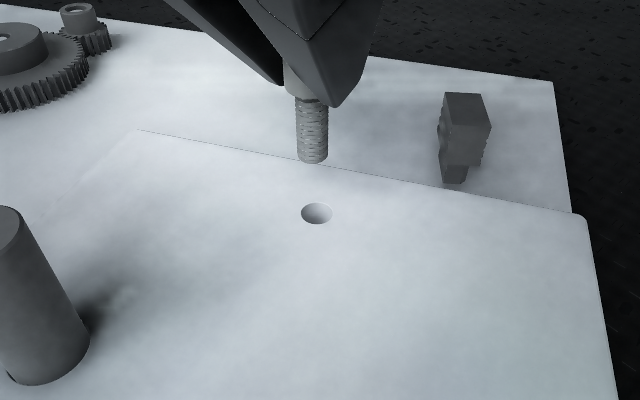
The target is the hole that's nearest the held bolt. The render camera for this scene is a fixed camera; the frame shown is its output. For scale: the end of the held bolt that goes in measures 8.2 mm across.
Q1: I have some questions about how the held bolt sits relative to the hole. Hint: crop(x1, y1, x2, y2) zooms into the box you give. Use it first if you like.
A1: crop(210, 50, 420, 260)
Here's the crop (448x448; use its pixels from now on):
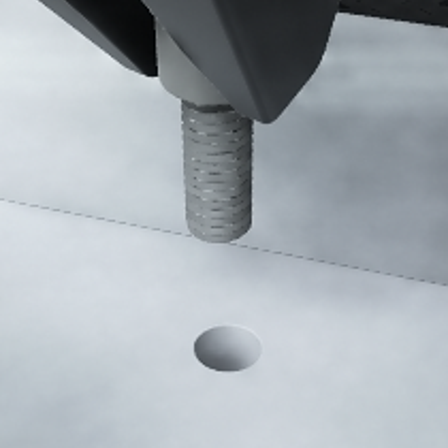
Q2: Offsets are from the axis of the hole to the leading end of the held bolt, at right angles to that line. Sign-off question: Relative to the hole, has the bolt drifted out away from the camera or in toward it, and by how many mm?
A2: Out away from the camera, 2 mm
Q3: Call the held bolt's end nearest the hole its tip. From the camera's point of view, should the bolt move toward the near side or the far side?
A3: Toward the near side.
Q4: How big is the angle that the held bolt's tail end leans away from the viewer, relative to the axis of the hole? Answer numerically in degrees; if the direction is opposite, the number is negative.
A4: -1
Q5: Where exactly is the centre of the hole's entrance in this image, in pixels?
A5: [227, 347]
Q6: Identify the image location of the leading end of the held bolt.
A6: [218, 222]
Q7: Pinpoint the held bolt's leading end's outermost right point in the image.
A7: [252, 222]
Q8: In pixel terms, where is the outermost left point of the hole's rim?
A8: [194, 346]
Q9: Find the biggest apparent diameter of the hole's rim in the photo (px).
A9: 67 px
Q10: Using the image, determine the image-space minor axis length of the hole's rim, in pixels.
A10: 46 px
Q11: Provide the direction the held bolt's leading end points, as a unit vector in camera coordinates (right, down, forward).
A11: [0.00, 0.73, 0.68]
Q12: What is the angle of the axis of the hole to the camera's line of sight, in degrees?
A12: 46°
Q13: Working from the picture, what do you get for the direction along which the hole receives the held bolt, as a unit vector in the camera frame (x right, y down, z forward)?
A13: [-0.01, 0.74, 0.67]
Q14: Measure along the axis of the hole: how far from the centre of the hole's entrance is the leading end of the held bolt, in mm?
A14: 19 mm
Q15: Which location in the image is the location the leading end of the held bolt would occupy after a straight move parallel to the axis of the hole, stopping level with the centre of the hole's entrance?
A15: [218, 335]
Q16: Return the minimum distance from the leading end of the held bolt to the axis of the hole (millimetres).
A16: 3 mm
